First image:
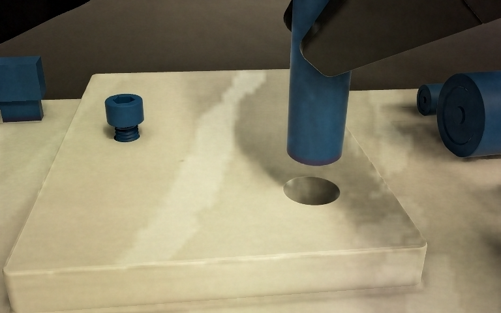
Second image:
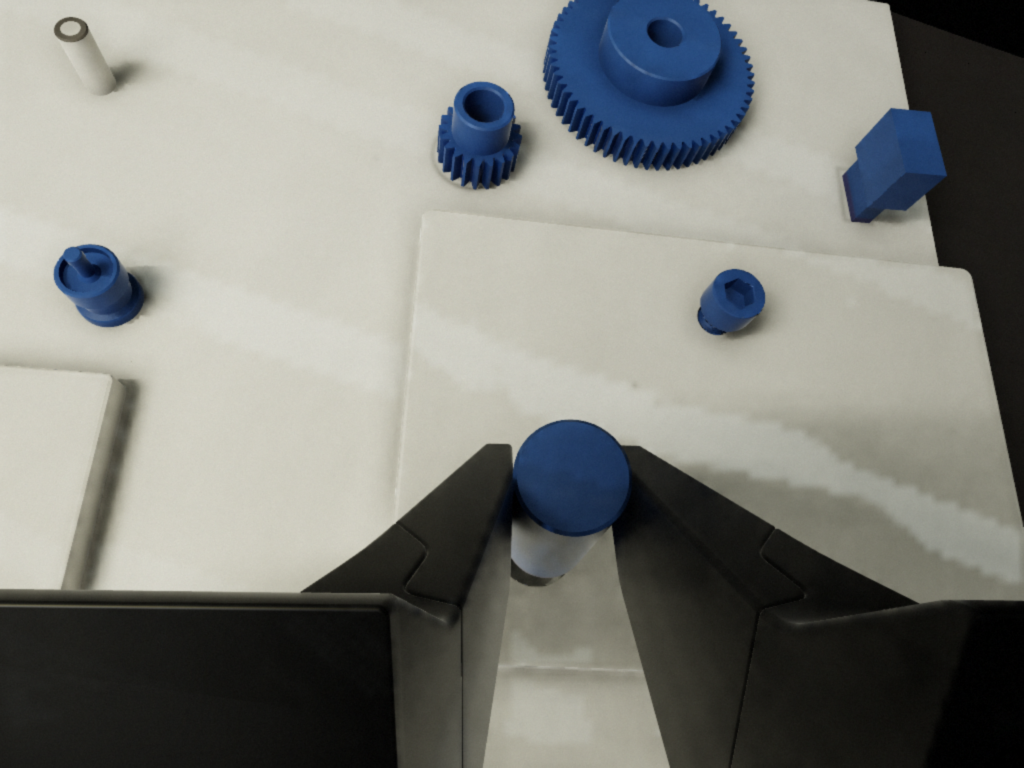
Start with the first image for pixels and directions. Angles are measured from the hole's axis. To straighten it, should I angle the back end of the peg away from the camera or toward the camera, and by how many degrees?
Away from the camera, 7 degrees
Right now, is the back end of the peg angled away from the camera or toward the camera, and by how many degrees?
Toward the camera, 7 degrees
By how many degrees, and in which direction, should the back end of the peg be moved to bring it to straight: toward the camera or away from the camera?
7°, away from the camera
